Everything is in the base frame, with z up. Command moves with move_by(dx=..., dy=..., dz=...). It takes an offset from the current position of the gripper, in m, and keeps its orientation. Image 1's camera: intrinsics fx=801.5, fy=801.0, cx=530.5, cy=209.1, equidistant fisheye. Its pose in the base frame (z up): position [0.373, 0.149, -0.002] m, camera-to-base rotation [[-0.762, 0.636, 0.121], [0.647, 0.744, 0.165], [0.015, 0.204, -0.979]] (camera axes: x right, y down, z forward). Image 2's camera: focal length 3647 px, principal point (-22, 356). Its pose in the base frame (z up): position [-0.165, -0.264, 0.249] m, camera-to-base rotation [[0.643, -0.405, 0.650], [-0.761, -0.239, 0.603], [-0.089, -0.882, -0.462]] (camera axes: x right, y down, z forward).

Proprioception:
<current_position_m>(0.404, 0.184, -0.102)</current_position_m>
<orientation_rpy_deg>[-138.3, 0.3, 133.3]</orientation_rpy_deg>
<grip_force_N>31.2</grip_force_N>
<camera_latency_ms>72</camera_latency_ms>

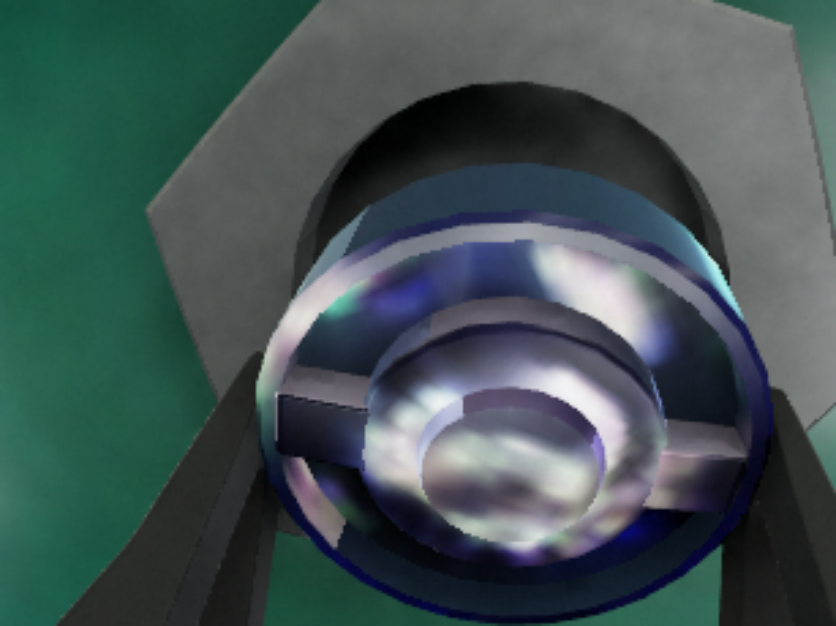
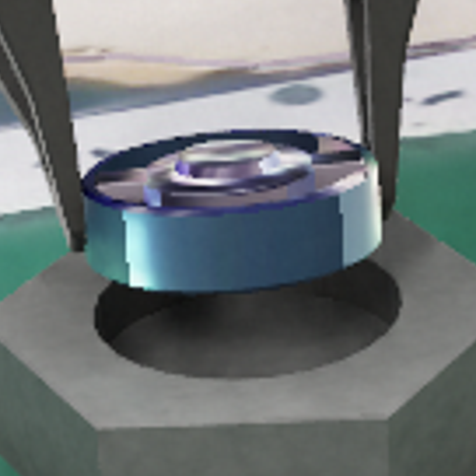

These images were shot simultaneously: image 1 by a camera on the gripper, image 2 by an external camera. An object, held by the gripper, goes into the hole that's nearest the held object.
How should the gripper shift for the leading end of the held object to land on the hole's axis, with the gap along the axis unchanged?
move_by(dx=-0.004, dy=-0.006, dz=0.000)
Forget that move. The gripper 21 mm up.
move_by(dx=0.000, dy=0.000, dz=0.021)
